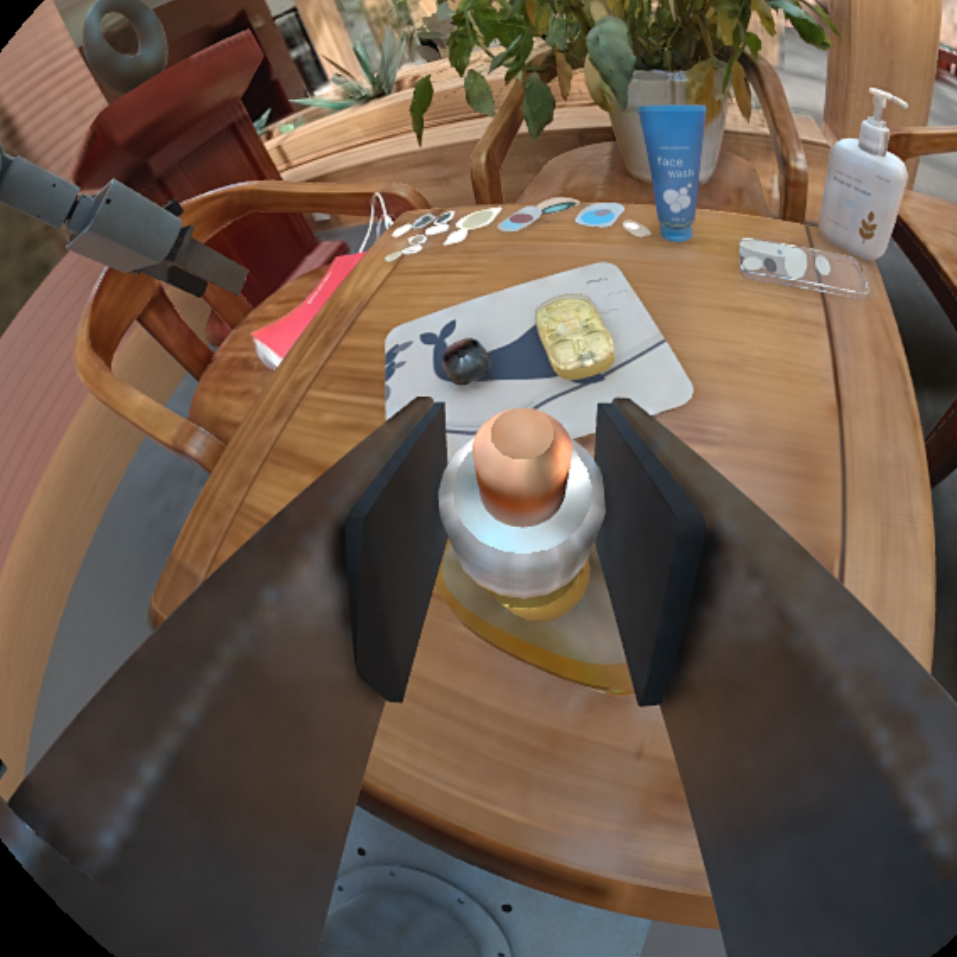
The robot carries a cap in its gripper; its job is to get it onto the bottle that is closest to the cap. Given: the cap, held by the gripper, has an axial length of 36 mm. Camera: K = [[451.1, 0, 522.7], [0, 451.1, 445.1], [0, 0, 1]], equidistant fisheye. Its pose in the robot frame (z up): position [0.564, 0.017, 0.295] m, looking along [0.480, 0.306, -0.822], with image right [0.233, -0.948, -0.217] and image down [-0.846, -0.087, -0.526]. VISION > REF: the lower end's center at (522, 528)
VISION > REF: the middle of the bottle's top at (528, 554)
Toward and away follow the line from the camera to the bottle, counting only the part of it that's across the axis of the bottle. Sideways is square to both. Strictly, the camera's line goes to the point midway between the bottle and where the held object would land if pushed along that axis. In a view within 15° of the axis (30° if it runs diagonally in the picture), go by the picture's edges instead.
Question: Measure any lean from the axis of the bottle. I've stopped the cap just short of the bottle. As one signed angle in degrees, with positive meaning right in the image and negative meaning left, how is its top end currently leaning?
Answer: 11°
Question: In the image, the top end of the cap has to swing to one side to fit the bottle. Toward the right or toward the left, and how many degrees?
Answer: Toward the left, 11°
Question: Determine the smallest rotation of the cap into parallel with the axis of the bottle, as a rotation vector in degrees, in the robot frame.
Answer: [-12, -4, 0]
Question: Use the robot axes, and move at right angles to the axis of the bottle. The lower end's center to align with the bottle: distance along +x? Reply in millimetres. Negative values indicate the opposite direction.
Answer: -4
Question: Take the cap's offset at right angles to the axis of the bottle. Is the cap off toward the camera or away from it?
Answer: away
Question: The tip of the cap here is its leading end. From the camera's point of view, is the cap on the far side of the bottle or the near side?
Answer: The far side
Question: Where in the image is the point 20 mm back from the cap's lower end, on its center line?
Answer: (522, 485)
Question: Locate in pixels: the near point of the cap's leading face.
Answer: (559, 589)
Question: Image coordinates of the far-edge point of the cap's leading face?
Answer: (489, 474)
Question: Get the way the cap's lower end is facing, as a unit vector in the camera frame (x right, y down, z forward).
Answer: [0.00, 0.55, 0.84]
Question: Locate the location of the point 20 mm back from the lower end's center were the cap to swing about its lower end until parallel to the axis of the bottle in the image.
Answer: (498, 487)
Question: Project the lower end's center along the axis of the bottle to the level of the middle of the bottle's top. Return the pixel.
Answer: (528, 538)
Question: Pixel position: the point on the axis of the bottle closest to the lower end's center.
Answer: (522, 545)
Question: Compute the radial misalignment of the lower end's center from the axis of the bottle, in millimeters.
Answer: 4
